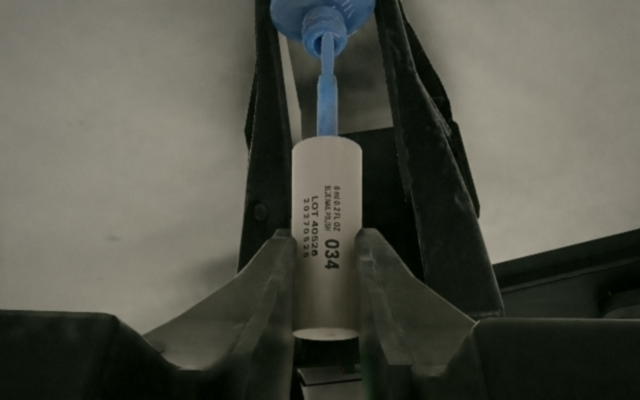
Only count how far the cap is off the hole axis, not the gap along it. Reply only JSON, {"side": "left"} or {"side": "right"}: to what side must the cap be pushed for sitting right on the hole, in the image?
{"side": "left"}
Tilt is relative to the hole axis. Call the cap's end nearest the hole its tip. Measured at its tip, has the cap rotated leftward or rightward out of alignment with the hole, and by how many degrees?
Rightward, 4°
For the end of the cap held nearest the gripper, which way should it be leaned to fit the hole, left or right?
right
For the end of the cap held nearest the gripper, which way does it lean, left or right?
left
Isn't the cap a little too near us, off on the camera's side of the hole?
Yes
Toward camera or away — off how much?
9.9 mm toward the camera.
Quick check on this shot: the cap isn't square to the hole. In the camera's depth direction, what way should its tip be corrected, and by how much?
Away from the camera, 19°
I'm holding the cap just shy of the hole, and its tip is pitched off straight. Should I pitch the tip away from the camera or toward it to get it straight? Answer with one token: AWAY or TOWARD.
AWAY
